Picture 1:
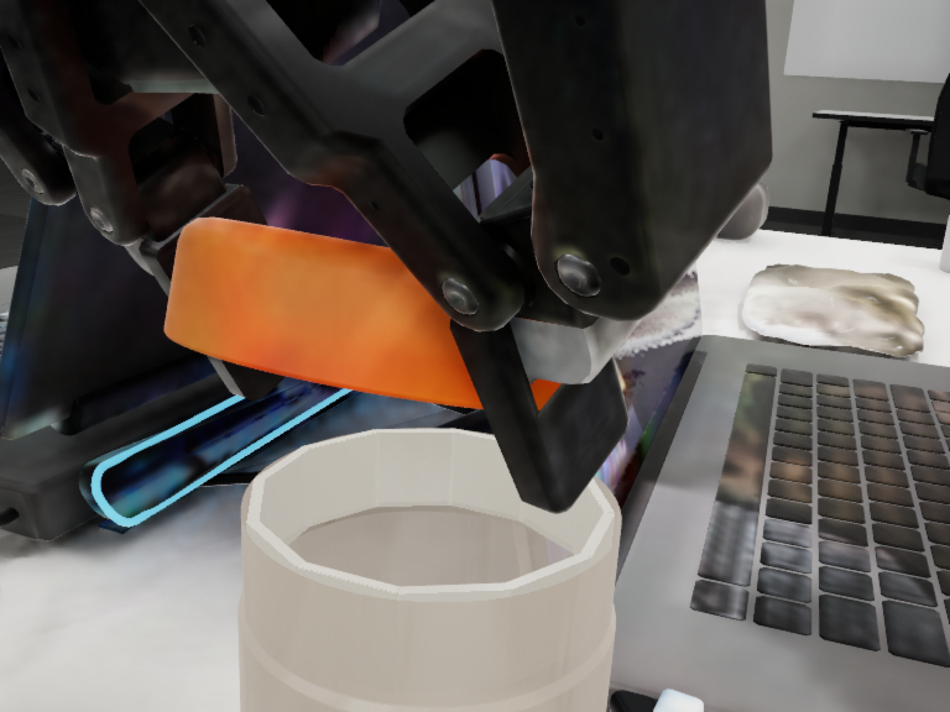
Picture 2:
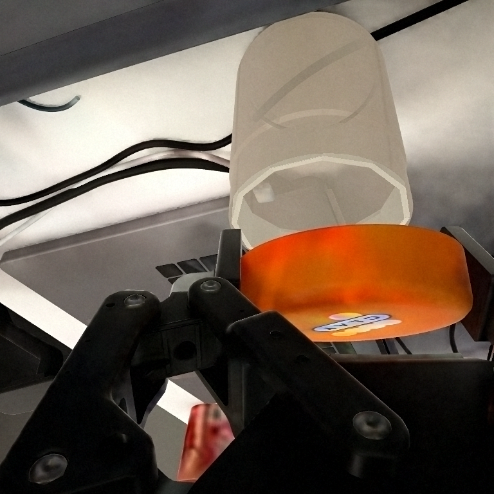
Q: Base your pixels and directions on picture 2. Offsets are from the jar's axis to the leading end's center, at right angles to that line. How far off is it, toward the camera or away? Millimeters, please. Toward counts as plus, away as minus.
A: +5 mm

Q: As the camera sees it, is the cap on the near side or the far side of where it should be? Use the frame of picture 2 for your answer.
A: the near side

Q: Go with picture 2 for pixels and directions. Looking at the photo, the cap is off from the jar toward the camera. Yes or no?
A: Yes

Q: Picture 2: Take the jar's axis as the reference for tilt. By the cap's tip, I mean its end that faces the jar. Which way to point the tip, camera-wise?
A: Away from the camera.

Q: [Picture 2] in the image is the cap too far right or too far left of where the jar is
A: too far right

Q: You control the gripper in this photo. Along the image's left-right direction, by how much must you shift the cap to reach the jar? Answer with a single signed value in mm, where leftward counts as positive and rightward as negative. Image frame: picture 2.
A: +8 mm
